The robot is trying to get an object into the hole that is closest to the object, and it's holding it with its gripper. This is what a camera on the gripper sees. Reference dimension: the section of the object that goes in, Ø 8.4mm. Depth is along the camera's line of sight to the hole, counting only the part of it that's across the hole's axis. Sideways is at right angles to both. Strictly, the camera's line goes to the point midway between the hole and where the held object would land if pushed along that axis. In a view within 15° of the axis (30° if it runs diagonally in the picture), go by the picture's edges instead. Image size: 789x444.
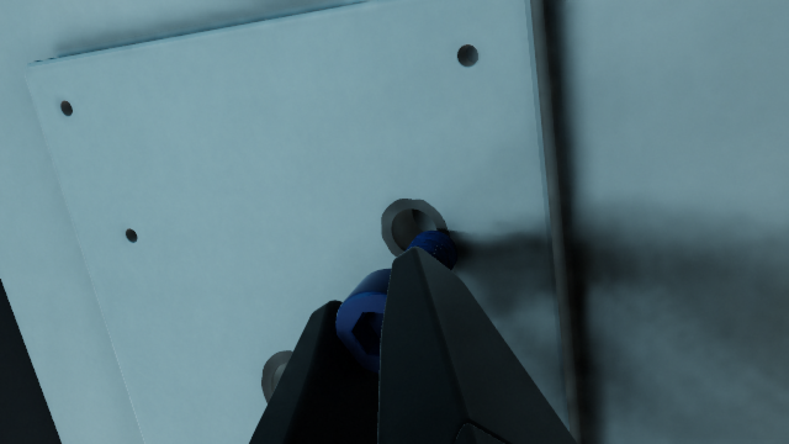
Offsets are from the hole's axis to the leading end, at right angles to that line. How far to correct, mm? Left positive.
4.9 mm
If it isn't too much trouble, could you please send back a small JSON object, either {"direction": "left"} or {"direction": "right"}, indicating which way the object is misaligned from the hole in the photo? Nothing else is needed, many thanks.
{"direction": "right"}
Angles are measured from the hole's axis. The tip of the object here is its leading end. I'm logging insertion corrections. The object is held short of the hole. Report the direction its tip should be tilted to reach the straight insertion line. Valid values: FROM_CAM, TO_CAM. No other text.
TO_CAM
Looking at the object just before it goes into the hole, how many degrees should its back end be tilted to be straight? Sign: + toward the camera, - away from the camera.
-3°
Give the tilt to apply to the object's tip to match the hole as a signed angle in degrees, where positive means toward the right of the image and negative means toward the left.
+3°
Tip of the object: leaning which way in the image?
Left
